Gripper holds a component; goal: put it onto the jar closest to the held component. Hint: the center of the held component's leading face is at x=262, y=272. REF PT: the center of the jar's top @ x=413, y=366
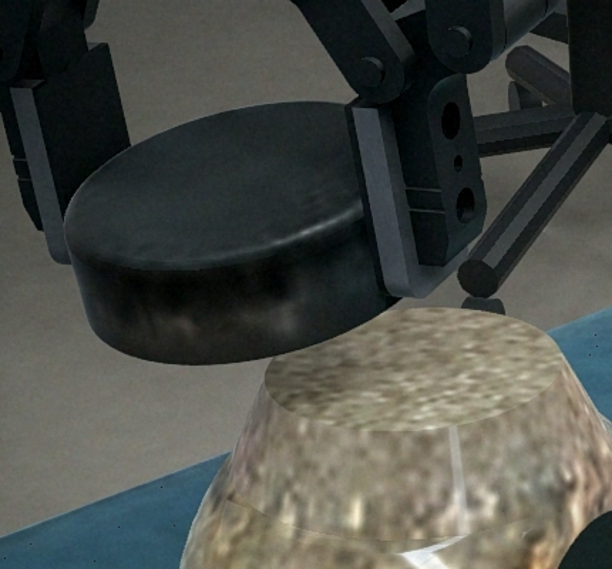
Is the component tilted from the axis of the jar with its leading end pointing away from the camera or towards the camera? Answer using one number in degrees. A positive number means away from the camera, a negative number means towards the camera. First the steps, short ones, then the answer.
If it were straight, the component would be seen about 68° from end-on
It's seen about 63° from end-on
Its back end leans 68 - 63 = 5° towards the camera, so its leading end points away from the camera
=> 5
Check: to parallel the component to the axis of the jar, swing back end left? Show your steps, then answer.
Leading end at x=262, y=272
10 mm back along its center line: x=250, y=224
If it were straight, that would be at x=257, y=221
The difference has a component of 7.1 px left
At about 5.53 px/mm, that's 7.1 / 5.53 = 1.3 mm
Its back end leans asin(1.3 / 10) = 7° that way, so its leading end points right
=> No
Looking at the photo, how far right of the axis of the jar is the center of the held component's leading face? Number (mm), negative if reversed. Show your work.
Leading end at x=262, y=272, jar at x=413, y=366
Gap along the axis ≈ 15.9 mm
Pushed straight on, it lands at x=269, y=351
Its miss has a component of 141.4 px left
Scale that way ≈ 5.47 px/mm
Offset = 141.4 / 5.47 = 25.9 mm
=> -25.9
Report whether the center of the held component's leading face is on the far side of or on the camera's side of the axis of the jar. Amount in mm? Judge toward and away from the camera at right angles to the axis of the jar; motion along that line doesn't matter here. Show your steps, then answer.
Leading end at x=262, y=272, jar at x=413, y=366
Gap along the axis ≈ 15.9 mm
Pushed straight on, it lands at x=269, y=351
Its miss has a component of 27.3 px away from the camera
Scale that way ≈ 2.21 px/mm
Offset = 27.3 / 2.21 = 12.4 mm
=> Far side, 12.4 mm
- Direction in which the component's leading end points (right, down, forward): [0.18, 0.86, 0.47]
